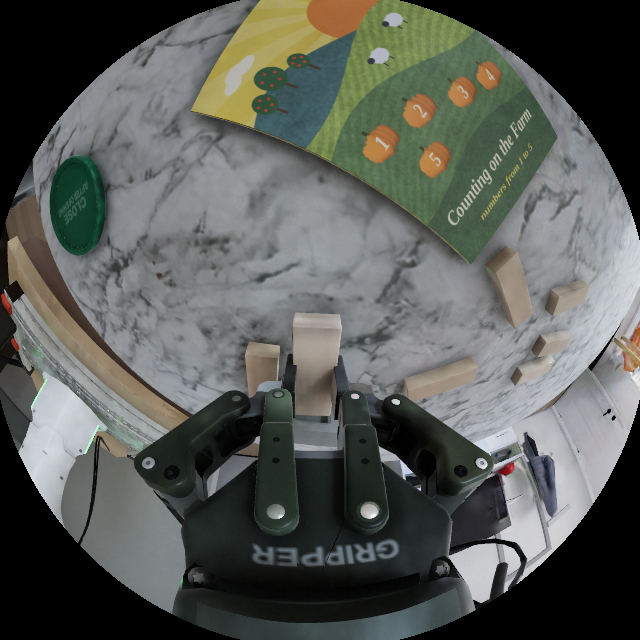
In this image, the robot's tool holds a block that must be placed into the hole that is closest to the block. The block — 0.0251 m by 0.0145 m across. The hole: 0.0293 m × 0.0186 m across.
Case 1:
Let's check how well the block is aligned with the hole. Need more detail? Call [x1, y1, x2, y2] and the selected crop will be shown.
[230, 300, 430, 500]
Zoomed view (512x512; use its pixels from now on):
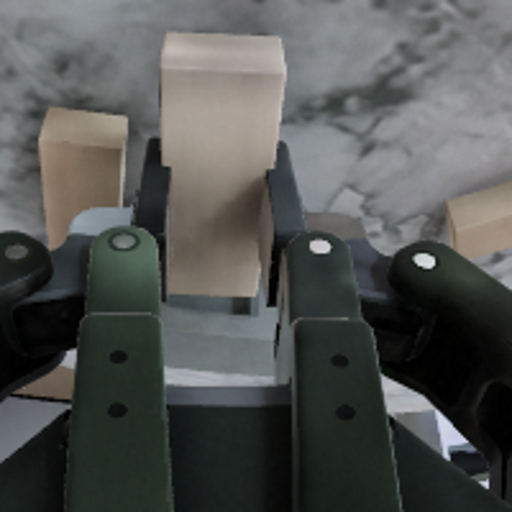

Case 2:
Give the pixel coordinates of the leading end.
(211, 276)

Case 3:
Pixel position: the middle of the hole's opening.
(213, 286)

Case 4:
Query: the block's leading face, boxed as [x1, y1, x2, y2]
[166, 255, 256, 298]

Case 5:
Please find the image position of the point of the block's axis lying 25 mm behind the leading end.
(214, 218)

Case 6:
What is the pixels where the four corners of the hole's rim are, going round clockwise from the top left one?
(169, 256), (258, 267), (259, 316), (164, 306)

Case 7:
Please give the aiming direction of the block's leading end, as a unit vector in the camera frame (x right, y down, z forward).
[-0.05, 0.86, 0.51]

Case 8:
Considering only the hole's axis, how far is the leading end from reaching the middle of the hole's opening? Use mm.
16.0 mm

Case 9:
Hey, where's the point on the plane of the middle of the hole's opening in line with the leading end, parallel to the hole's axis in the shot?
(203, 302)

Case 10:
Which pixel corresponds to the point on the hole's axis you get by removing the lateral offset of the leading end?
(222, 260)

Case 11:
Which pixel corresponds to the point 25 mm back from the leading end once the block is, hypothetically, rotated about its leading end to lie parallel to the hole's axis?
(227, 226)

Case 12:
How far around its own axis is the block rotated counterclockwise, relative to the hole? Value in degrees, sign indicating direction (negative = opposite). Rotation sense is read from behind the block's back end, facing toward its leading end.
0.6

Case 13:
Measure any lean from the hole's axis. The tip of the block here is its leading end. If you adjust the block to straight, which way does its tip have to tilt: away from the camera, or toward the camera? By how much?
Away from the camera, 3.5 degrees

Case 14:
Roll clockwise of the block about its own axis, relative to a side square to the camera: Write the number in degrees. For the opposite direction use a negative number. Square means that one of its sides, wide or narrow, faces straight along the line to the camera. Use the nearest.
-0.9

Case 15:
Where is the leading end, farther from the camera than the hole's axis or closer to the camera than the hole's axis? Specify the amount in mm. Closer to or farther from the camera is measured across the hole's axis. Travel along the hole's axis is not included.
6.7 mm closer

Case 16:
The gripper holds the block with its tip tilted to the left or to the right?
The tip is tilted to the right.

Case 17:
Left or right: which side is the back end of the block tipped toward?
Left
